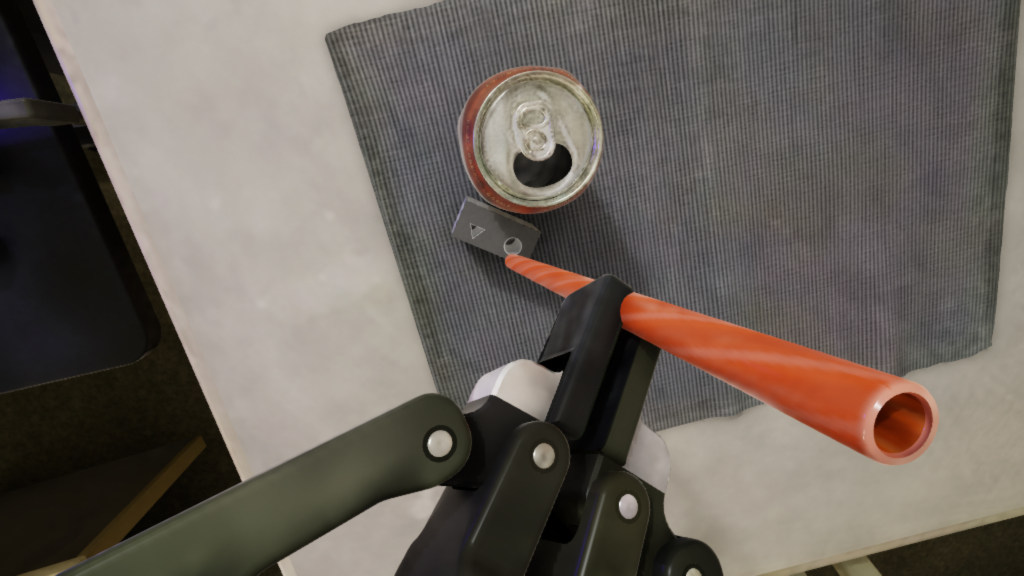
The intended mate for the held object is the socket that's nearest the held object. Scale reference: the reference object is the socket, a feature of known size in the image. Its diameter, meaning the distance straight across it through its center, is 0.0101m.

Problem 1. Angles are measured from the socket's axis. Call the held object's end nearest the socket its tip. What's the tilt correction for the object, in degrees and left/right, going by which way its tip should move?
4° right
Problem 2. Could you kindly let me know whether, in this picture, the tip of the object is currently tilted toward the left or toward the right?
The tip is tilted toward the left.
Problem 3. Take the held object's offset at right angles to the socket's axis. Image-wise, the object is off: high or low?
Low
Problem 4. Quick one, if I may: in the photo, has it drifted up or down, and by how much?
Down, 4.0 mm
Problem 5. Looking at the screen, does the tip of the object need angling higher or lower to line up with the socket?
Higher
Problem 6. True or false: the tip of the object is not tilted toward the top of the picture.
True
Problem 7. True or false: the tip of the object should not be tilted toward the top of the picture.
False
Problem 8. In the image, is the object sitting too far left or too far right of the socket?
Left
